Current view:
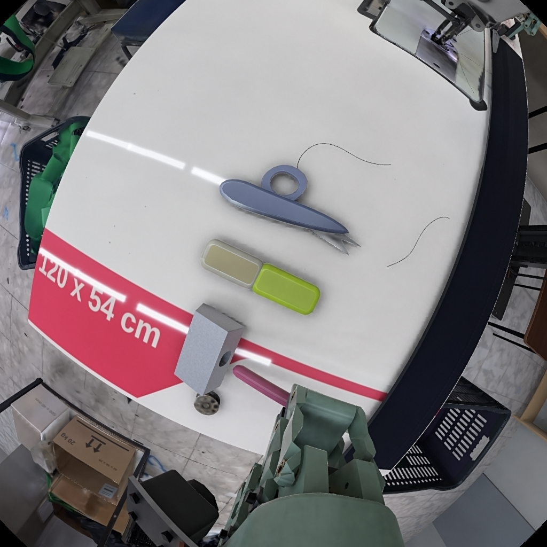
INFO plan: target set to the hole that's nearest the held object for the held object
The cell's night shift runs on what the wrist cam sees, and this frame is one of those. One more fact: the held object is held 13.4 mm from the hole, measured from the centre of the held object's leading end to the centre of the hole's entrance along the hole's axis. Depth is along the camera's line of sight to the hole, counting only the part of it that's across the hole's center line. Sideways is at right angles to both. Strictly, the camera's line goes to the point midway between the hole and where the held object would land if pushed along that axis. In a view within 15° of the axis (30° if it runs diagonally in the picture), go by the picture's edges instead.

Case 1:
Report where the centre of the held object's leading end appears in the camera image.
(234, 367)

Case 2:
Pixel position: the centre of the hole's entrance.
(225, 358)

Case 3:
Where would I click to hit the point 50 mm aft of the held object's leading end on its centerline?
(289, 400)

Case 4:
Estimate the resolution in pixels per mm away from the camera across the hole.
0.4

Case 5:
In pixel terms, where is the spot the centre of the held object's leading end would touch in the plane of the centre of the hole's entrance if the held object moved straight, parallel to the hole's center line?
(221, 358)

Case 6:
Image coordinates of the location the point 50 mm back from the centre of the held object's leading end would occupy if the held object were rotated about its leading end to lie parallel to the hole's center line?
(290, 401)

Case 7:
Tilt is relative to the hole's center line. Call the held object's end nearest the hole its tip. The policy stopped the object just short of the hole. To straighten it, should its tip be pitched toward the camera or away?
Its tip should be pitched toward the camera.

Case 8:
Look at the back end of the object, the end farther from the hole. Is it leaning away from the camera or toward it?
Toward it

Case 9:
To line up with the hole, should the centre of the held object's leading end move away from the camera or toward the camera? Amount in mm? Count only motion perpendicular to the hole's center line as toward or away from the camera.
Hard to tell from this view: probably between 3.0 mm away and 13.0 mm away. I'd look again from closer, or from another side.
